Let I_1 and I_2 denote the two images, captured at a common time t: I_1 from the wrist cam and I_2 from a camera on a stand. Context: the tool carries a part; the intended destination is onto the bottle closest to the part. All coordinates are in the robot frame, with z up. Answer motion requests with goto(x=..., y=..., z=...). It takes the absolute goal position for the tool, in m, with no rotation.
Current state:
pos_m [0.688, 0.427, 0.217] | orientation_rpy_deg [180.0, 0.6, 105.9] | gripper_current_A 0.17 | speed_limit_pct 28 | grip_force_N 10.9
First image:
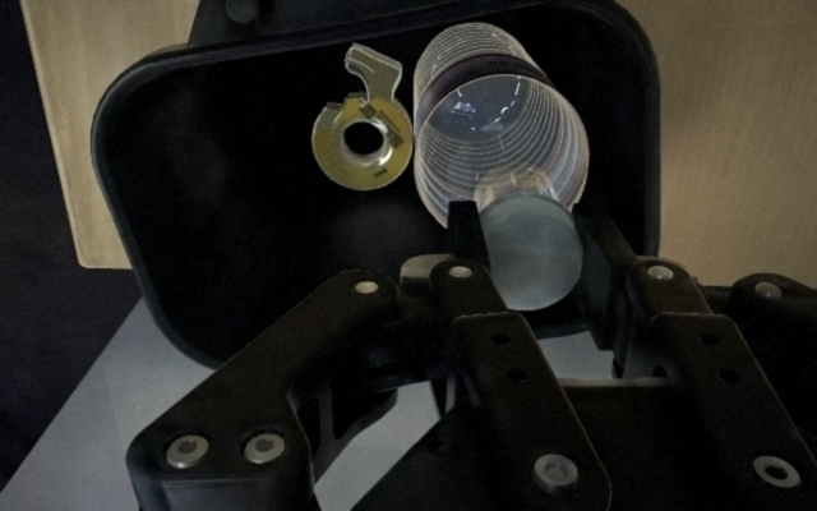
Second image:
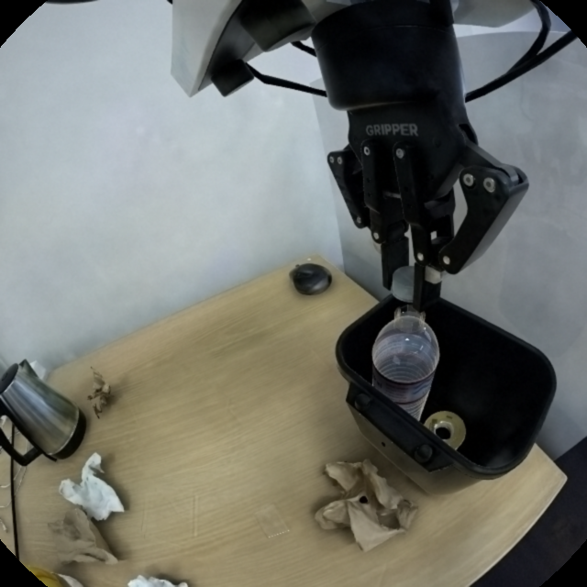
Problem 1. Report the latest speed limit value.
28%
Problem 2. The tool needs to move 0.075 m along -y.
goto(x=0.688, y=0.352, z=0.217)
